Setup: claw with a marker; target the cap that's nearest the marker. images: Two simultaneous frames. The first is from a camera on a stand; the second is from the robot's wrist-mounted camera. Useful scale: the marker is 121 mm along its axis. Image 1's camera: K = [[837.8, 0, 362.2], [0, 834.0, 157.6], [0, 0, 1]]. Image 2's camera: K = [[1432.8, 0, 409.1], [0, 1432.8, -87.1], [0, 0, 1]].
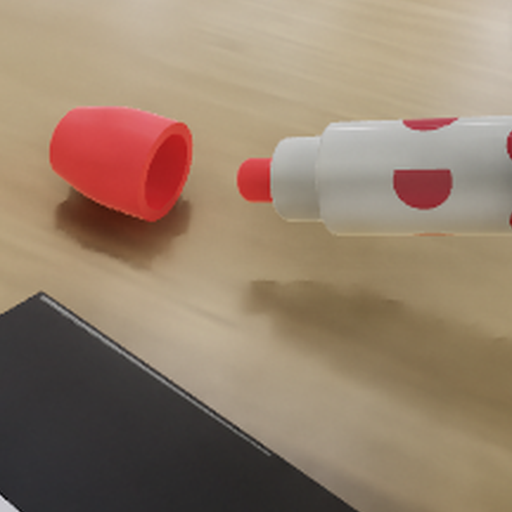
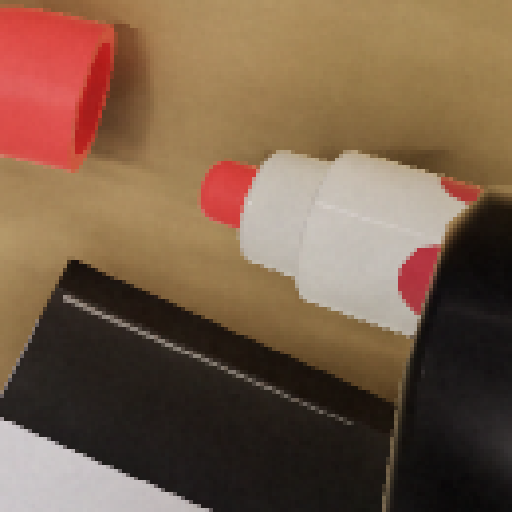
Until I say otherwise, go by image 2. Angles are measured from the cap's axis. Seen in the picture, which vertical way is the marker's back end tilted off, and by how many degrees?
Down, 4°

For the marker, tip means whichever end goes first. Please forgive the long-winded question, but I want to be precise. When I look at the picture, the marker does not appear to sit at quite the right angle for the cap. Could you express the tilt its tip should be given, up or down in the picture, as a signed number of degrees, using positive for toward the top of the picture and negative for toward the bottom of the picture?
-4°

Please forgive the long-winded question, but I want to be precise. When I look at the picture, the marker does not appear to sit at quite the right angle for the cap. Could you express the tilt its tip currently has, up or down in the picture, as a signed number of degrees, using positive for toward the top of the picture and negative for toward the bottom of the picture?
+4°

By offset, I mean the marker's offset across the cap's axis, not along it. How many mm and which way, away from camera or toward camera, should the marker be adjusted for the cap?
3 mm away from the camera.

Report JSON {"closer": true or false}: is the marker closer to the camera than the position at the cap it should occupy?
{"closer": true}

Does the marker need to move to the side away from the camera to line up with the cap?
Yes

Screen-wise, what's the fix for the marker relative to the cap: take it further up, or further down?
Take it further up on the screen.

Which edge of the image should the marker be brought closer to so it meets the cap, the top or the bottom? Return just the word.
top

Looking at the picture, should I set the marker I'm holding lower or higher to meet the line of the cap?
higher

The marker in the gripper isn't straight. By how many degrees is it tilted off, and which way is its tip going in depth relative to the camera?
18°, tip away from the camera
